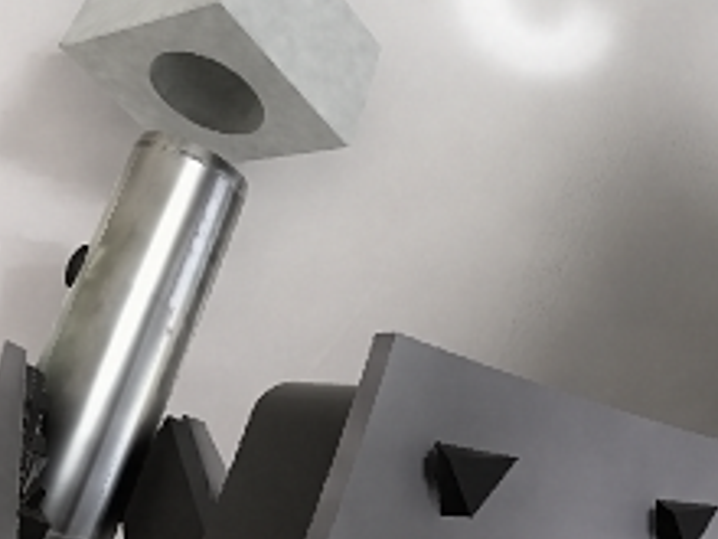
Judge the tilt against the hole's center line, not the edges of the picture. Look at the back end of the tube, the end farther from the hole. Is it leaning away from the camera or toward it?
Away
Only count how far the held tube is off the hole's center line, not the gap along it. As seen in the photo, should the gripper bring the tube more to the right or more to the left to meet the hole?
It should bring it more to the left.
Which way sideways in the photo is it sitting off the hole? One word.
right
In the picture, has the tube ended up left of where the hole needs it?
No
